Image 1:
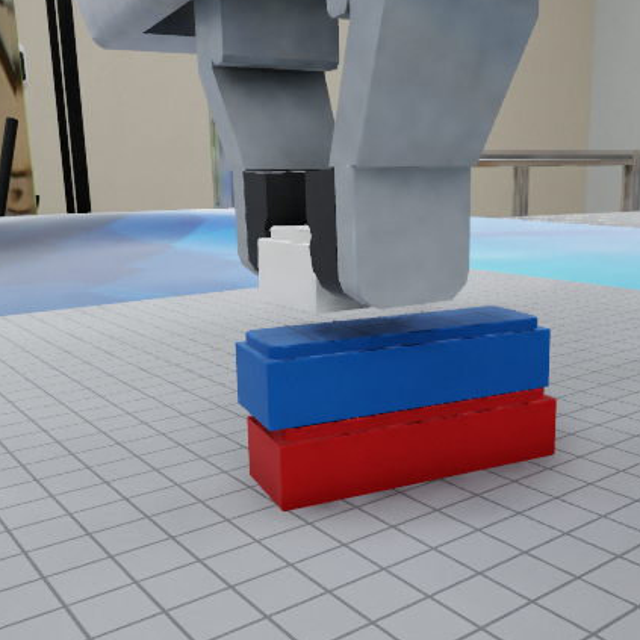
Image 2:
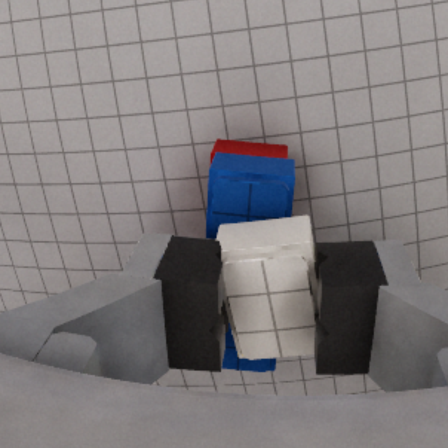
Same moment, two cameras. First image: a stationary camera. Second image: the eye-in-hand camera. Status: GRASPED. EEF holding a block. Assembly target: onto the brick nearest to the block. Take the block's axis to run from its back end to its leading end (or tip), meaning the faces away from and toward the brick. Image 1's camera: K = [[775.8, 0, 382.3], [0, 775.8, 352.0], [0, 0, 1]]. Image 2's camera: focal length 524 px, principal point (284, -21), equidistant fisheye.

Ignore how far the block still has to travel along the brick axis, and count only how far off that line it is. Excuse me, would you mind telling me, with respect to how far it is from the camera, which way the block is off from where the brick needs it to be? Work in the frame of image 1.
Too far from the camera
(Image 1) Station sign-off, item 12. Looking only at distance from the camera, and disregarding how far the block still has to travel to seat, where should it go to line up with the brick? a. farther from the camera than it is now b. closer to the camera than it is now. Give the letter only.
b
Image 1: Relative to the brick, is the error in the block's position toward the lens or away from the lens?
Away from the lens
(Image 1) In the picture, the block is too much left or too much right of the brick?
Too much left
